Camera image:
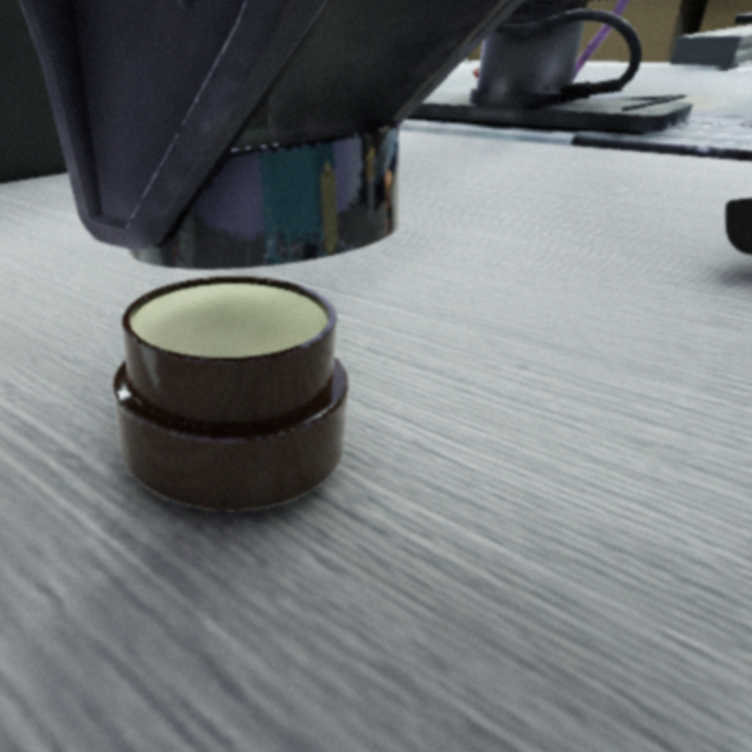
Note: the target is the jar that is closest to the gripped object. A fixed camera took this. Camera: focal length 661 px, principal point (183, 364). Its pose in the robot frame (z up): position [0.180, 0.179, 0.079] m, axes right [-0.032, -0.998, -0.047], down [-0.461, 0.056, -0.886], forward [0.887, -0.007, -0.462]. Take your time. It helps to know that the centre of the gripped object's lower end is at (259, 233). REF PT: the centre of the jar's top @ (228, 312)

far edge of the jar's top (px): (229, 275)
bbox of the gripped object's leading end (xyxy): [128, 207, 398, 270]
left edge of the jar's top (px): (122, 313)
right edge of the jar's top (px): (337, 310)
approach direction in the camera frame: [0.05, 0.89, 0.46]
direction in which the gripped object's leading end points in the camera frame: [0.12, 0.92, 0.38]
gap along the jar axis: 16.1 mm
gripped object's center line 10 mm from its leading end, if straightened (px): (260, 174)
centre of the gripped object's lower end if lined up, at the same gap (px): (226, 227)
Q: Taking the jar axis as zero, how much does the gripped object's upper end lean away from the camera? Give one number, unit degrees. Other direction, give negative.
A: 5.0
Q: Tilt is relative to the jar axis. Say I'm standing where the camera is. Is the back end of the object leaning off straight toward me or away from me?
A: Away
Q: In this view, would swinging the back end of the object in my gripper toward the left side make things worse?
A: Yes
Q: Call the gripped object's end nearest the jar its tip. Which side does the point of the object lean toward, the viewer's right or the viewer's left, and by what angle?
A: The viewer's right, 4.8°
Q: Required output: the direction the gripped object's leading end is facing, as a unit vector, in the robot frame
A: [-0.09, -0.07, -0.99]
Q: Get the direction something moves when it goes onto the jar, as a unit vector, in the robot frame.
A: [0.00, 0.00, -1.00]
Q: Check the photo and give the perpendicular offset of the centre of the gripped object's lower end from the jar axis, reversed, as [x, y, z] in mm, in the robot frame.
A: [4.7, 5.2, 0.0]
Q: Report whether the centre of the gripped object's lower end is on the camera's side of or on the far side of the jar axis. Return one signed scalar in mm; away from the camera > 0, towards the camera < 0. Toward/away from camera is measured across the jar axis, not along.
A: -4.1
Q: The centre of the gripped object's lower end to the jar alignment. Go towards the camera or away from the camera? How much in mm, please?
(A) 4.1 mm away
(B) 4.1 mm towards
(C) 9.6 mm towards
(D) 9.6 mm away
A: A
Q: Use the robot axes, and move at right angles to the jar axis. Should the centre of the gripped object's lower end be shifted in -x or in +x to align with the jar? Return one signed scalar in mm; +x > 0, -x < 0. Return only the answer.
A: 4.7
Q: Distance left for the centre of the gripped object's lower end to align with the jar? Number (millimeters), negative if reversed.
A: 5.7
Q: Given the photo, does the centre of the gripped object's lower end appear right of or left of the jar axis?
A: right
